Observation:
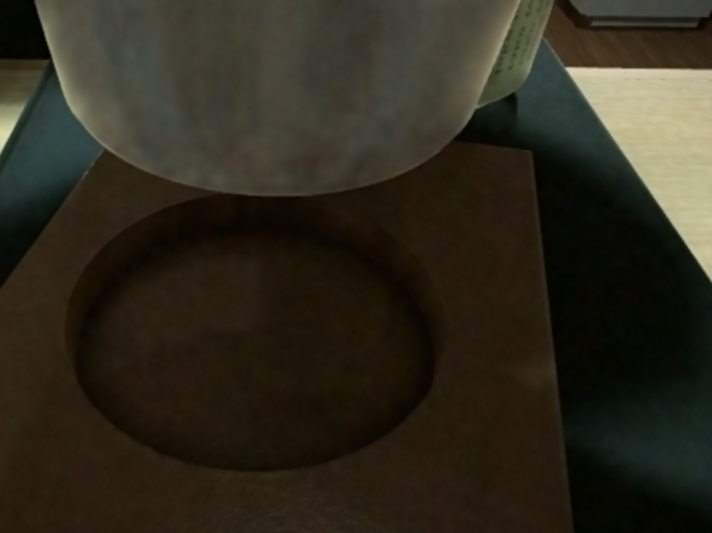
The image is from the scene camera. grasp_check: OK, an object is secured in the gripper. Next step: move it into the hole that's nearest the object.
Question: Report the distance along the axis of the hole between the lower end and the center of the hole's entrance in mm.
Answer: 34 mm

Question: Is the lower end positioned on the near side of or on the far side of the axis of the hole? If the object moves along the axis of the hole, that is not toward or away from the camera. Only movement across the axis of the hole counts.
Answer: Far side

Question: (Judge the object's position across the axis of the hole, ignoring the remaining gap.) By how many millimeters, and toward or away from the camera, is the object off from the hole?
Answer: 22 mm away from the camera.

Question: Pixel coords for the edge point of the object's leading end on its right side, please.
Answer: (459, 92)

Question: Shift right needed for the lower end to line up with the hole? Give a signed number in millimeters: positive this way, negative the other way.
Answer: -2

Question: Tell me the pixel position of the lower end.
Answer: (268, 86)

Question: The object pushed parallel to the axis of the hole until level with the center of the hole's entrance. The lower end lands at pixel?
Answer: (265, 233)

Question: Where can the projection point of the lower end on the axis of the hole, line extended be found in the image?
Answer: (257, 153)

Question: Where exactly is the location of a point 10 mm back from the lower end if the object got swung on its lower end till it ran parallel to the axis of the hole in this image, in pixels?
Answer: (270, 29)

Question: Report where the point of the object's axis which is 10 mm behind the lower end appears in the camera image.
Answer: (271, 29)

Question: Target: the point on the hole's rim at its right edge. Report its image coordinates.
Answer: (443, 307)

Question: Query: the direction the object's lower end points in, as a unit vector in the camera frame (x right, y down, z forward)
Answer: [-0.03, 0.65, 0.76]

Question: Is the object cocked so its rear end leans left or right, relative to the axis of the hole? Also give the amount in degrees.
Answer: 1° right

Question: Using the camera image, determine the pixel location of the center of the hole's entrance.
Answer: (255, 303)

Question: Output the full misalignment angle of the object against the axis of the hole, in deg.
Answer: 1

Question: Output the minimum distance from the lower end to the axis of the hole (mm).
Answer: 22
